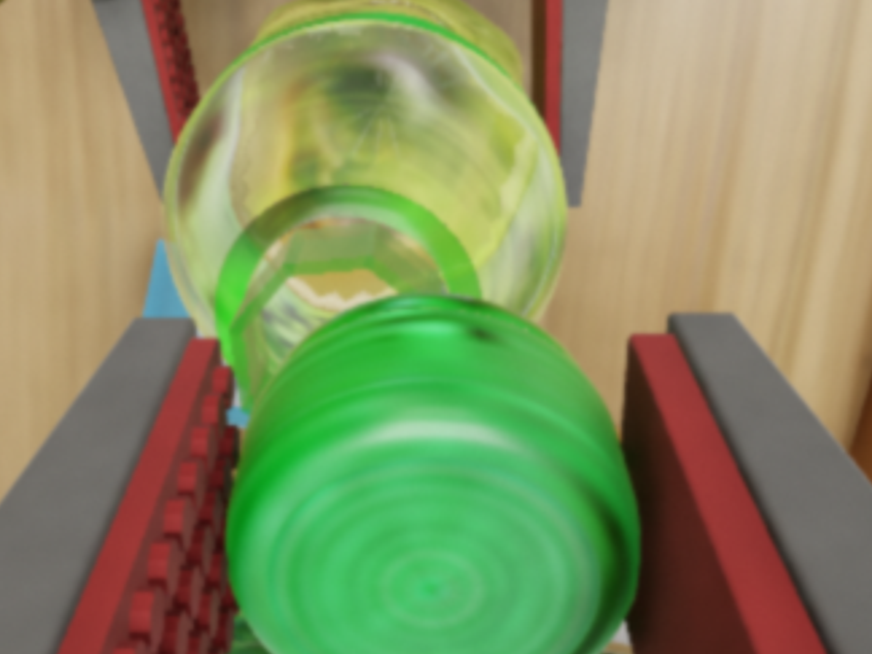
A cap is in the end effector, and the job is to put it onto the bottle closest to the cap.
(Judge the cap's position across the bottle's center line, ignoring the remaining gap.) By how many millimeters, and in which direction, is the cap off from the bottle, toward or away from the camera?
4.0 mm toward the camera

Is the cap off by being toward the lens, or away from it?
Toward the lens, 4.0 mm.

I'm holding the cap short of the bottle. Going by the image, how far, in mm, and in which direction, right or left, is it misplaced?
8.7 mm, right

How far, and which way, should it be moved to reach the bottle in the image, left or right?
8.7 mm left

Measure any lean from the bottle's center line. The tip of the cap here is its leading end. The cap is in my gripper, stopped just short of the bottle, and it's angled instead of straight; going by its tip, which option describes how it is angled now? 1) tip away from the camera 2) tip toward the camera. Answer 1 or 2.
2
